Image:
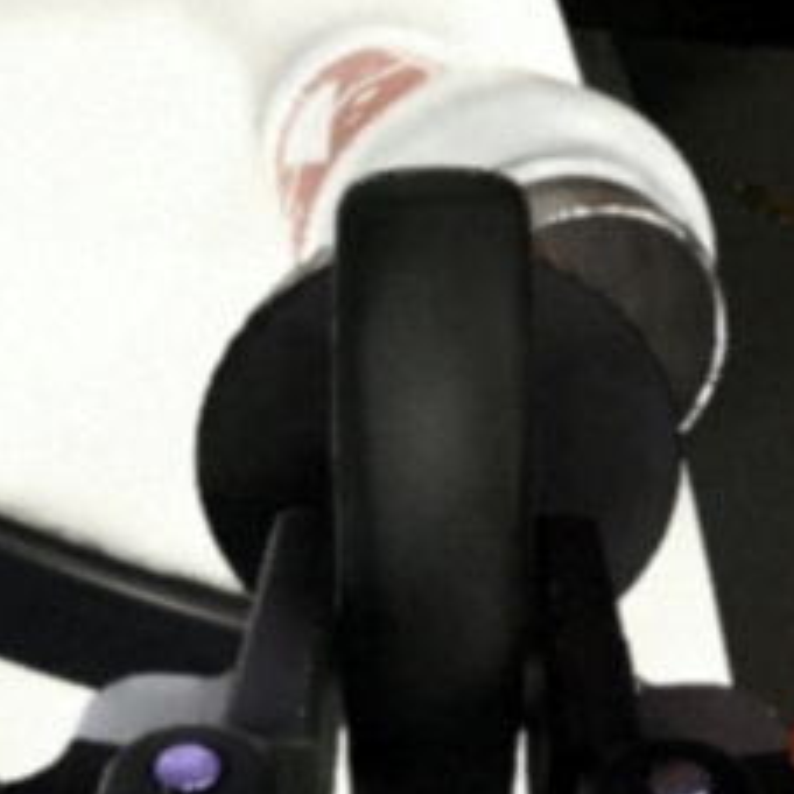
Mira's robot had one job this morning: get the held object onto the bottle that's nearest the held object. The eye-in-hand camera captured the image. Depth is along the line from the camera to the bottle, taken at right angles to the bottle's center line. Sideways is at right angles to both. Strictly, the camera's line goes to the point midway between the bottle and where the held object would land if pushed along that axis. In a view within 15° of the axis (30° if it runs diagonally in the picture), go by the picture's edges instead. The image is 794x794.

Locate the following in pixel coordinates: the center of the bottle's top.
[589, 361]
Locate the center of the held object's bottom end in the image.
[439, 420]
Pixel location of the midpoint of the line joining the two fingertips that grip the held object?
[435, 587]
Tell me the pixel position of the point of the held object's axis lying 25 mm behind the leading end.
[437, 493]
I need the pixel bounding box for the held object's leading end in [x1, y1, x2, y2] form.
[230, 212, 648, 594]
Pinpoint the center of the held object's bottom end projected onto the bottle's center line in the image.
[611, 385]
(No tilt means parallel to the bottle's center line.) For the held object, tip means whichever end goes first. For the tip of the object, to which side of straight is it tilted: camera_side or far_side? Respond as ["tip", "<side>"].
["tip", "far_side"]
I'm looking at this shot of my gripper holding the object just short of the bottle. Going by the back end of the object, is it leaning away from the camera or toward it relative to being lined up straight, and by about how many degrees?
Toward the camera, 12°
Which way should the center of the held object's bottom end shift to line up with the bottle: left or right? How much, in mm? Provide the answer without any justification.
Right, 26.2 mm
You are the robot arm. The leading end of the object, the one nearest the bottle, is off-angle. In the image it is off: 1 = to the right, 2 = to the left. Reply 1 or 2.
1
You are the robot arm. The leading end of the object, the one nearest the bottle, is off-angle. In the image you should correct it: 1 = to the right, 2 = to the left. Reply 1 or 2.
2
